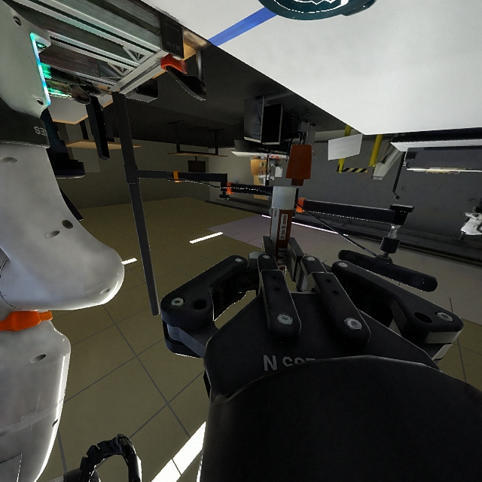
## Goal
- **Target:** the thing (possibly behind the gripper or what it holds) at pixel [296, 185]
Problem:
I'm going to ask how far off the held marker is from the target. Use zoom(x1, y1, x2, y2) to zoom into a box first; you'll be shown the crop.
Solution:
zoom(230, 160, 330, 260)
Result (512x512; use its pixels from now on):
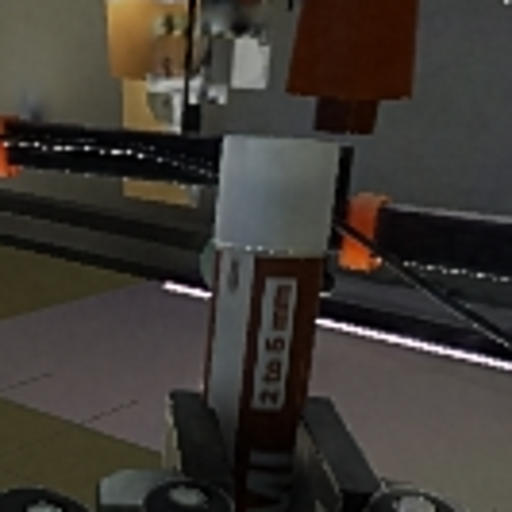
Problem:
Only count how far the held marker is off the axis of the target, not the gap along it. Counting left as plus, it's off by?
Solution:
9 mm
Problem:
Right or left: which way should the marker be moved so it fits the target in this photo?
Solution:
right
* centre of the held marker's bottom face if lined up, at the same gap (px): (341, 141)
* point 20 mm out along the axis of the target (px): (326, 261)
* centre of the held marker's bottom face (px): (281, 137)
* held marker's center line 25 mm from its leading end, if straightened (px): (265, 295)
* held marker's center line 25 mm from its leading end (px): (264, 298)
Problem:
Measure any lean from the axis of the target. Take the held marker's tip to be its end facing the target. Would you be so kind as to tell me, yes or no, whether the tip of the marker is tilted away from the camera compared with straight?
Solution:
Yes
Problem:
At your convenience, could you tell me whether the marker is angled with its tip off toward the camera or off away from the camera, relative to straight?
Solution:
Away
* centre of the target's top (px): (343, 131)
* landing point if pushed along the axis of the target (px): (282, 128)
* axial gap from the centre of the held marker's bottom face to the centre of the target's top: 1 mm
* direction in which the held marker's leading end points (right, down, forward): [0.05, -0.96, -0.27]
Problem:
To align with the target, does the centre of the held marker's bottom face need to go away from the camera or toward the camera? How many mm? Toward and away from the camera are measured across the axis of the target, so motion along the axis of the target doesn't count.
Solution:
Can't tell exactly from this view: probably between 9 mm toward and 19 mm away. A closer look or another angle would help.
